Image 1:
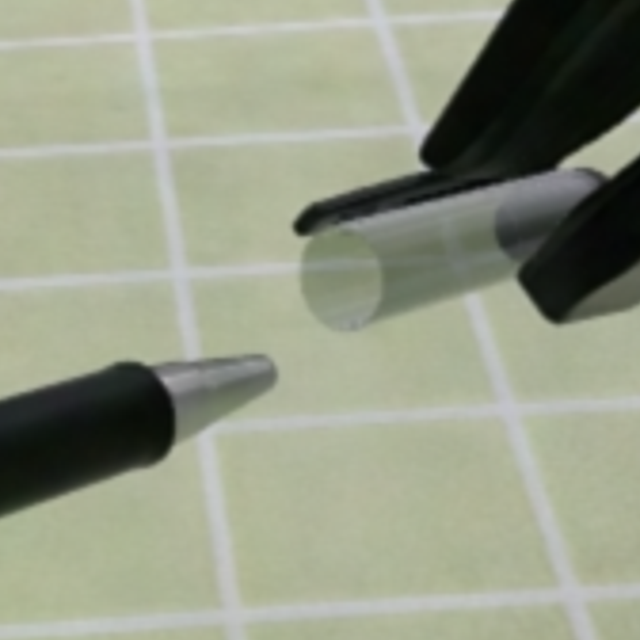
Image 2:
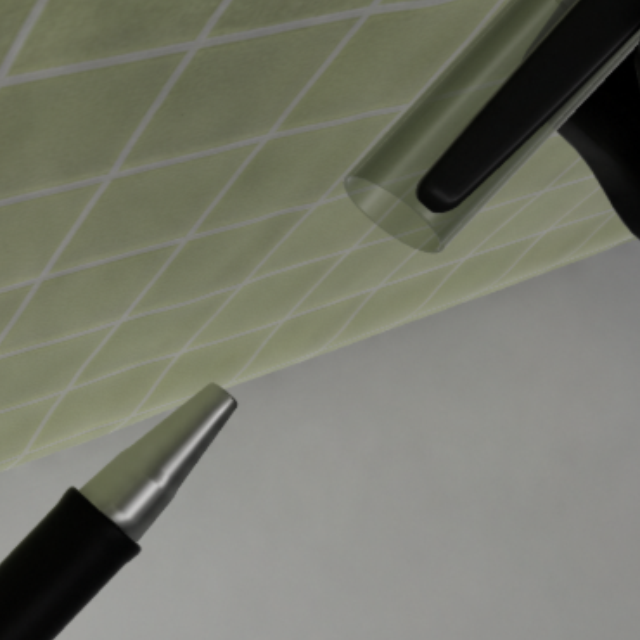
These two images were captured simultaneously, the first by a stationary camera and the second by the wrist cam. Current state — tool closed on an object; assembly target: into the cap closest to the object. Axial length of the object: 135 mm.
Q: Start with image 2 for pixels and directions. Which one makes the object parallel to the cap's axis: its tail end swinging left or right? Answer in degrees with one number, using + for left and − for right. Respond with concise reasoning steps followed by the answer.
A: Leading end at [225, 392]
20 mm back along its center line: [72, 553]
If it were straight, that would be at [73, 554]
The difference has a component of 1.8 px left
At about 11.2 px/mm, that's 1.8 / 11.2 = 0.2 mm
Its tail end leans asin(0.2 / 20) = 1° that way, so its leading end points right
Answer: -1
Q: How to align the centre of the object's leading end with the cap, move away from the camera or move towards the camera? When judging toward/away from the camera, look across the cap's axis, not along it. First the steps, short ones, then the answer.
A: Image 2: leading end at [225, 392], cap at [391, 214]
Image 1: leading end at [264, 372], cap at [340, 279]
Let g be the gap along the axis, d the offset away from image 2's camera, and s the offset to the right in image 2
s ≈ 0.1 mm
In image 2 it looks 20.1 mm out along the axis: 0.96 g + 0.28 d = 20.1
In image 1 it looks 5.7 mm across the axis (down is positive): 0.77 d - 0.64 s = 5.7
Solving: g = 18.8 mm, d = 7.5 mm
Answer: towards
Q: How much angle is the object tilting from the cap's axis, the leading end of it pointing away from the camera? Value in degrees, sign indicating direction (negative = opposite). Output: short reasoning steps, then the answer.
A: If it were straight, the object would be seen about 83° from end-on
It's seen about 83° from end-on
Its tail end leans 83 - 83 = 0°
Answer: 0
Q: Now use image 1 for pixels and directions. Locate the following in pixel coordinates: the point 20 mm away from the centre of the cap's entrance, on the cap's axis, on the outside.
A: [196, 320]
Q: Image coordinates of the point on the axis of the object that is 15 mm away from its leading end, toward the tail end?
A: [140, 412]
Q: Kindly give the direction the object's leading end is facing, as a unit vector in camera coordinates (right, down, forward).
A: [0.73, -0.29, 0.62]
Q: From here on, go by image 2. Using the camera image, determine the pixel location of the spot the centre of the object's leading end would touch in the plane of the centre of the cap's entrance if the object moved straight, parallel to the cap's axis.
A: [374, 234]
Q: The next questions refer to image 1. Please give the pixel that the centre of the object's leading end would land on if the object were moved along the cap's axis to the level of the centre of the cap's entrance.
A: [398, 329]
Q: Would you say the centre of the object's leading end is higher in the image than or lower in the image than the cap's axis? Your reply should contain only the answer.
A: lower
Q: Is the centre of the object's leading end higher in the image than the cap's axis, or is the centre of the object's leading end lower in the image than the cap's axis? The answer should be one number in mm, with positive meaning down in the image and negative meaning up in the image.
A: 5.8
